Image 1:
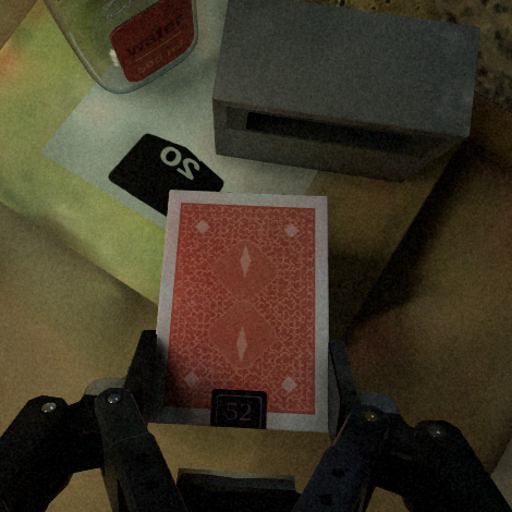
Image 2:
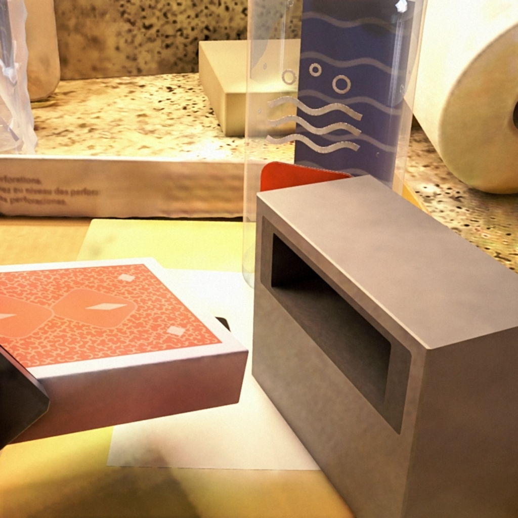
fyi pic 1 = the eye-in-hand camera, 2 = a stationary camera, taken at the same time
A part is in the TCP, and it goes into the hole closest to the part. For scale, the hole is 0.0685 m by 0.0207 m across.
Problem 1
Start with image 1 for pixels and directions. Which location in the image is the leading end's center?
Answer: [247, 200]
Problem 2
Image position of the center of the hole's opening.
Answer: [329, 133]
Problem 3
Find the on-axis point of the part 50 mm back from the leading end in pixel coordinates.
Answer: [243, 316]
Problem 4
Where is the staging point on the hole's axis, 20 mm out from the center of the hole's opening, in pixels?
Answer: [323, 180]
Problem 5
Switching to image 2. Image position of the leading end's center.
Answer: [192, 323]
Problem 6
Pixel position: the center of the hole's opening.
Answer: [322, 311]
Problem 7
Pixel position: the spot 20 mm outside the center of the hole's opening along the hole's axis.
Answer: [260, 325]
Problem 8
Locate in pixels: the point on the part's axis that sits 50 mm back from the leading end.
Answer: [34, 341]
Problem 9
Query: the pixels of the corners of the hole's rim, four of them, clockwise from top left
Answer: [273, 230], [391, 343], [383, 409], [270, 286]
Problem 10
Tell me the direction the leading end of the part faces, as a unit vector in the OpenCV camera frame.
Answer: [0.84, -0.06, 0.54]
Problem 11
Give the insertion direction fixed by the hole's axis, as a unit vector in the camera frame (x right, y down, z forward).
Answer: [0.91, -0.18, 0.38]
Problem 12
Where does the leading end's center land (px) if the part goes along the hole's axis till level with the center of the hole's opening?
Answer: [277, 304]
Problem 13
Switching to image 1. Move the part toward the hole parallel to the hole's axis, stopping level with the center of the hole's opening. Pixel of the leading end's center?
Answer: [258, 134]
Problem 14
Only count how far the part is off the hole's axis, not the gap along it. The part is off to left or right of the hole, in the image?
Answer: Left
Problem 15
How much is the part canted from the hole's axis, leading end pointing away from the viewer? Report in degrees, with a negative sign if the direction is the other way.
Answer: 10.1
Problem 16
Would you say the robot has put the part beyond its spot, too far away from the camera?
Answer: Yes
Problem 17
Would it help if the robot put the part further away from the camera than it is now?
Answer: No
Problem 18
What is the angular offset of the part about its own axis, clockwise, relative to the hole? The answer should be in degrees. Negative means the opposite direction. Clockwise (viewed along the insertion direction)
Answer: -1.6
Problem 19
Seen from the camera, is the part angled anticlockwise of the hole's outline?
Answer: Yes
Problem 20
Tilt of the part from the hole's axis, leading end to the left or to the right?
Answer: Left
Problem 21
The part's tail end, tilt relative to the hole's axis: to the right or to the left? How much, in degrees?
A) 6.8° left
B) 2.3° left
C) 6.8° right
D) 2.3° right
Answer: C
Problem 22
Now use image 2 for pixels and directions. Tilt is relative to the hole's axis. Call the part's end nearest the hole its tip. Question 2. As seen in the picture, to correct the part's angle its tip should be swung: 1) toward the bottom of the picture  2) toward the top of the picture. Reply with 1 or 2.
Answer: 2
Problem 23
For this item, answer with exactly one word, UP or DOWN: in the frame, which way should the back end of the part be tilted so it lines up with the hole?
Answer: DOWN
